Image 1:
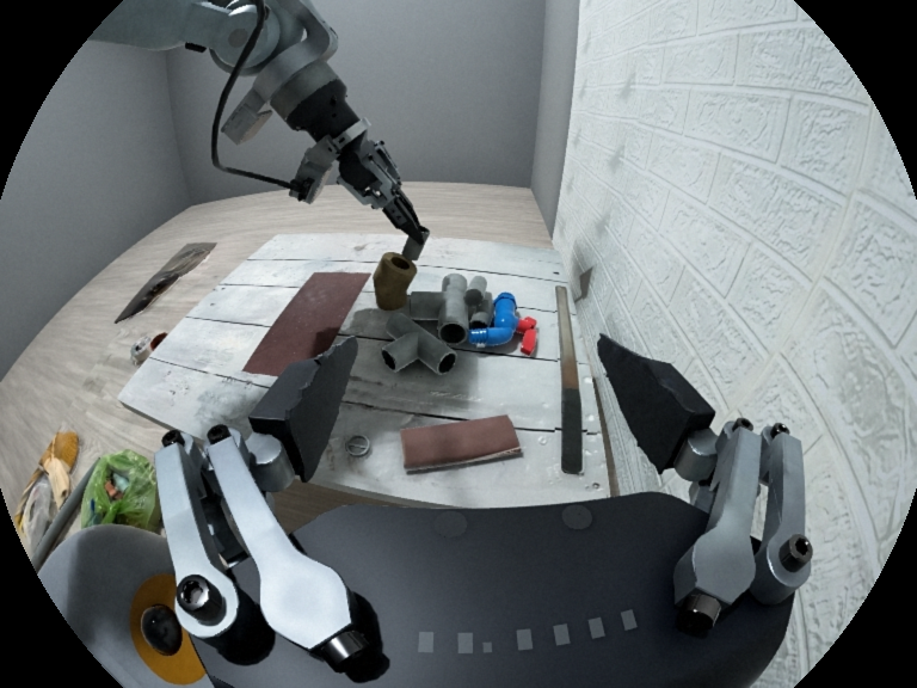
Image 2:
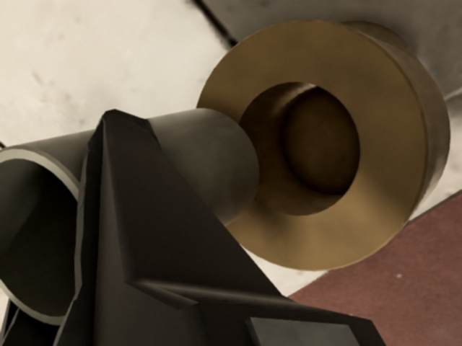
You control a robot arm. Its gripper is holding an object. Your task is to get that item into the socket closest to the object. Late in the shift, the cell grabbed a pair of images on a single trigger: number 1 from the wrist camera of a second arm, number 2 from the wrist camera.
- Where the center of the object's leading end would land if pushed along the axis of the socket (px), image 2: (227, 162)
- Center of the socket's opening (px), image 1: (400, 263)
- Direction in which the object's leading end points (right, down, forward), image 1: [-0.43, 0.71, 0.56]
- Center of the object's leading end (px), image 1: (409, 256)

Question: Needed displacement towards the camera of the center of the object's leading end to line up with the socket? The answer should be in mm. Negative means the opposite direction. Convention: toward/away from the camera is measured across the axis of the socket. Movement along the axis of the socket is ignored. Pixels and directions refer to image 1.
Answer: 12.8

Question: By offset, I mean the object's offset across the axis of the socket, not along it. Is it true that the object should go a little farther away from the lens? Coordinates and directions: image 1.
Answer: No
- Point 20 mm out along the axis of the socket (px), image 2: (237, 163)
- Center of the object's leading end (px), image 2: (206, 167)

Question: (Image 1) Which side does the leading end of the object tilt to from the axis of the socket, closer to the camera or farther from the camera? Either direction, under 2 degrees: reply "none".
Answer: none
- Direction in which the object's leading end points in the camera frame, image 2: [0.47, -0.22, 0.85]
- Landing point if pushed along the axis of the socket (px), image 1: (406, 261)
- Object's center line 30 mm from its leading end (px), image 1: (419, 234)
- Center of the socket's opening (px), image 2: (293, 150)
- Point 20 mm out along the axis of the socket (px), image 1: (407, 249)
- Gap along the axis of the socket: 7.6 mm
